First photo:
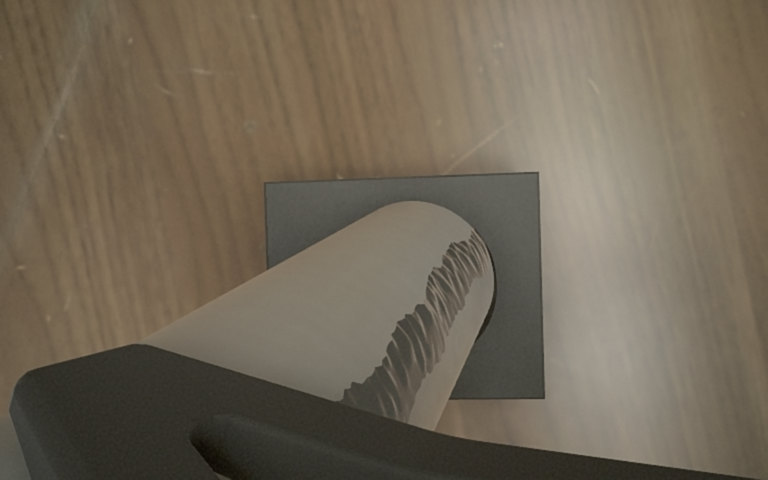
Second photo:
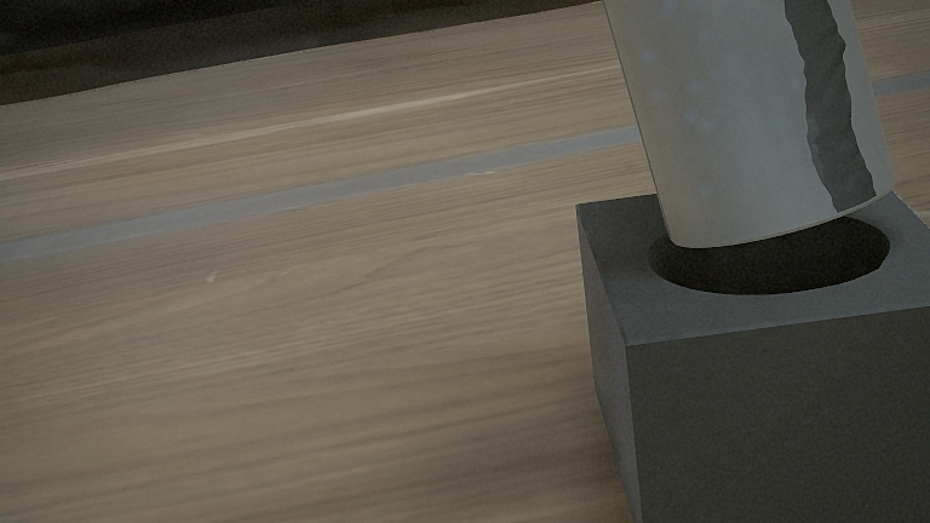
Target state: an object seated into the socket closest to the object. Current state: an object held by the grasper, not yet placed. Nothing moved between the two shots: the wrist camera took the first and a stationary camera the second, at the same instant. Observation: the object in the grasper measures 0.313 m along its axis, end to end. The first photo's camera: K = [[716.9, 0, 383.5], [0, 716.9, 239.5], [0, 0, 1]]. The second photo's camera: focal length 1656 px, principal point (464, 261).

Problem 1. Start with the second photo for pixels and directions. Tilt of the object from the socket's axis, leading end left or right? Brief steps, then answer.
Leading end at (780, 213)
30 mm back along its center line: (741, 67)
If it were straight, that would be at (771, 65)
The difference has a component of 30.2 px left
At about 5.27 px/mm, that's 30.2 / 5.27 = 5.7 mm
Its rear end leans asin(5.7 / 30) = 11° that way, so its leading end points right
So: Right

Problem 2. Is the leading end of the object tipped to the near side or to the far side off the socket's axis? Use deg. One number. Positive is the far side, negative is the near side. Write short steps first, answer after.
If it were straight, the object would be seen about 71° from end-on
It's seen about 79° from end-on
Its rear end leans 79 - 71 = 8° to the far side, so its leading end points to the near side
So: -8
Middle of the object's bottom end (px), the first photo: (414, 279)
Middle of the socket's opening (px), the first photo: (416, 287)
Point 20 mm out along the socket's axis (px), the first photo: (411, 294)
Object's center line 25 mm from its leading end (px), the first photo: (392, 303)
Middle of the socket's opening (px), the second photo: (767, 250)
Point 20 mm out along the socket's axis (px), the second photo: (760, 154)
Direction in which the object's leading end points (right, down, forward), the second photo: [0.29, 0.94, 0.17]
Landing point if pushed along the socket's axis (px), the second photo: (782, 248)
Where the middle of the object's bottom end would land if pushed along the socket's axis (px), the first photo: (415, 277)
